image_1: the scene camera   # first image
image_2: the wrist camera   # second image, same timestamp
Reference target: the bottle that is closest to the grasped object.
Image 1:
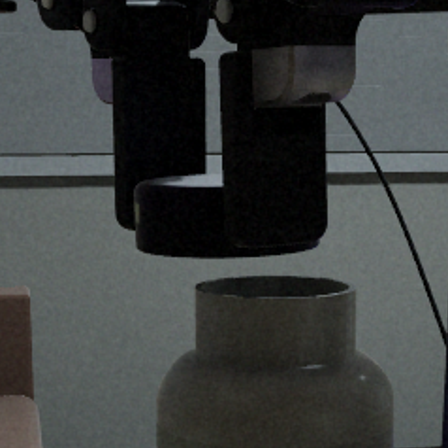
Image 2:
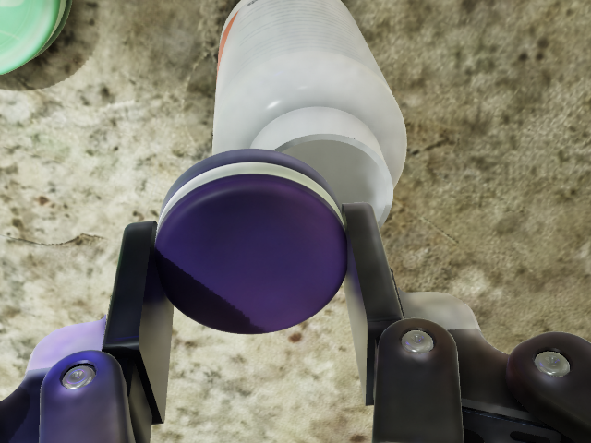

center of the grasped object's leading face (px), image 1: (227, 246)
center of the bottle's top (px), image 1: (275, 286)
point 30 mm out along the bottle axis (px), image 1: (276, 141)
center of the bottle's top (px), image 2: (320, 200)
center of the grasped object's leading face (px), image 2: (251, 227)
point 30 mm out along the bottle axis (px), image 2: (336, 283)
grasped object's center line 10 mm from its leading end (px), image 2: (252, 255)
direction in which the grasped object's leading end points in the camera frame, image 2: [-0.07, -0.58, 0.81]
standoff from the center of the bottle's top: 7.0 mm
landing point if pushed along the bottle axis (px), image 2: (250, 210)
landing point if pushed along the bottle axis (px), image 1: (228, 278)

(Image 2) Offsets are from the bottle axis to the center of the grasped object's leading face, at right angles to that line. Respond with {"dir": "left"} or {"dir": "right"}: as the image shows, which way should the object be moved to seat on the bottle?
{"dir": "right"}

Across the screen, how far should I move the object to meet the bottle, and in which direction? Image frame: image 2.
16.1 mm to the right

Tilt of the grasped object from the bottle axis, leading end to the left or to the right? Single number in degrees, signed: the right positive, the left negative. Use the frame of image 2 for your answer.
0

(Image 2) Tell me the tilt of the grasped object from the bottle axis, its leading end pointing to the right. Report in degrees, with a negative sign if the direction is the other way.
0
